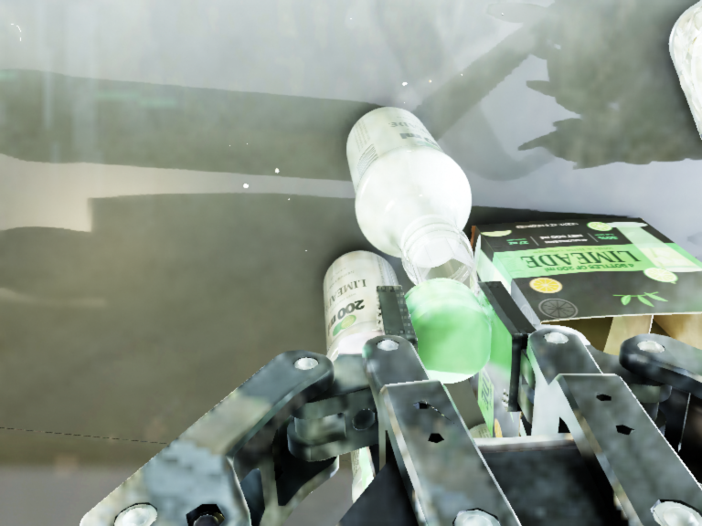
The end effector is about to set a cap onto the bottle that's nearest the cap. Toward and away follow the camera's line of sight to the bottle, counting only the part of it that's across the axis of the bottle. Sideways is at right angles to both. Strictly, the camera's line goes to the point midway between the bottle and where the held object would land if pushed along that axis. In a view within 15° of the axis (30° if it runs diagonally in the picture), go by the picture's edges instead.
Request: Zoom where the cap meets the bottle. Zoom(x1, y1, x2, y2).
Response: zoom(360, 210, 540, 390)
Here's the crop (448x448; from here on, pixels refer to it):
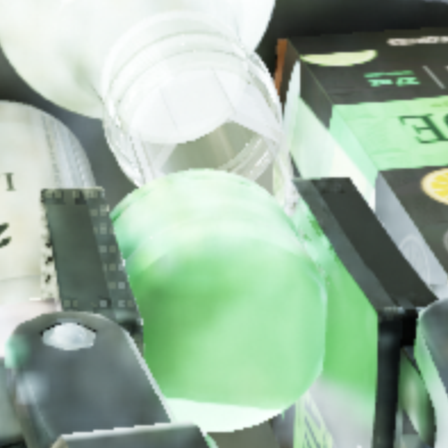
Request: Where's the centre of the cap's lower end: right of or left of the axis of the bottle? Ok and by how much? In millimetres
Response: Left, 7 mm
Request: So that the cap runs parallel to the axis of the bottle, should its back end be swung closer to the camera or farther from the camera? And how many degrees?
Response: Farther, 6°
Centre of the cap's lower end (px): (193, 263)
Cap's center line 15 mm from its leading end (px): (218, 327)
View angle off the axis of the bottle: 33°
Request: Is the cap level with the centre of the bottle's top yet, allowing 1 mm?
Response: No
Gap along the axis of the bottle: 18 mm
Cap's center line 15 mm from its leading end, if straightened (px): (222, 337)
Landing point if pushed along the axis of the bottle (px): (165, 188)
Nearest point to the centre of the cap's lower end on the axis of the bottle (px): (254, 254)
